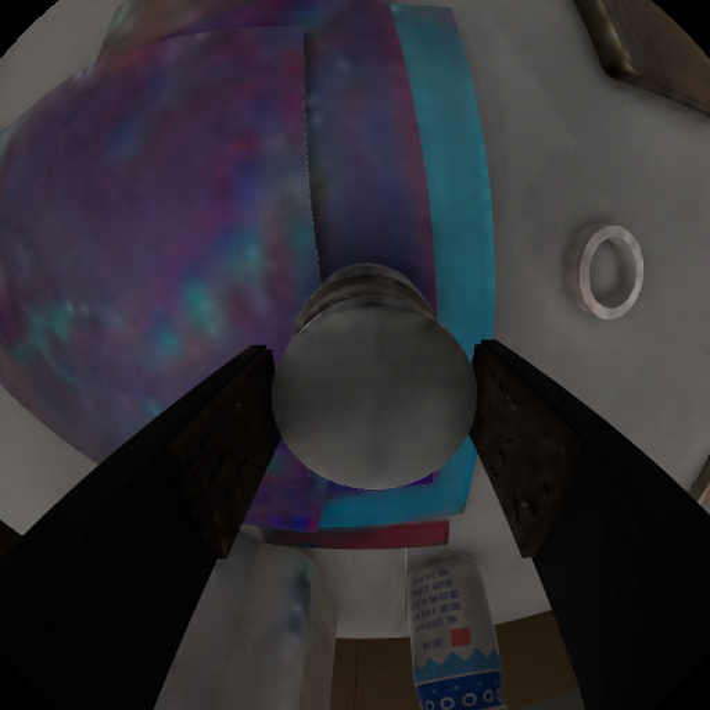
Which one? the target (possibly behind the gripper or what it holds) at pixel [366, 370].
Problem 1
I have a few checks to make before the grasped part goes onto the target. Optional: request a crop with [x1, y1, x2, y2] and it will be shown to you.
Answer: [180, 210, 500, 530]
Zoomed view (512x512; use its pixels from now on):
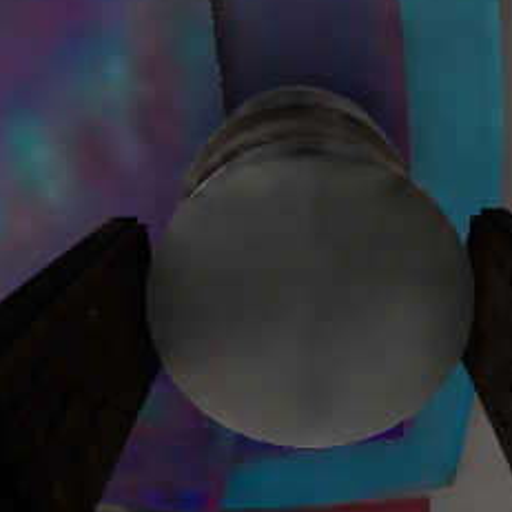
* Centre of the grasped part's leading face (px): (310, 281)
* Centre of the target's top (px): (297, 257)
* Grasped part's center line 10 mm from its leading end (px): (310, 307)
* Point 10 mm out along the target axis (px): (296, 283)
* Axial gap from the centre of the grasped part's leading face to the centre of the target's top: 4.9 mm
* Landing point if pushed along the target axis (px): (309, 268)
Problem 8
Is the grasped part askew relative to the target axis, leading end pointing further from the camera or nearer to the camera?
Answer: Further
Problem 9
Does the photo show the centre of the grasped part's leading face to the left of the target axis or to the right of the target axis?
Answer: Right
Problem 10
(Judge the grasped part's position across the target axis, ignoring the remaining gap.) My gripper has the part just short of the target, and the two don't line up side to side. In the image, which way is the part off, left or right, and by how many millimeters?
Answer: Right, 2.2 mm
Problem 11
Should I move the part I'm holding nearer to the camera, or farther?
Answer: I should move it nearer.
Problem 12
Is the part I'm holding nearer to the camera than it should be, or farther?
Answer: It's farther than it should be.
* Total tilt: 4°
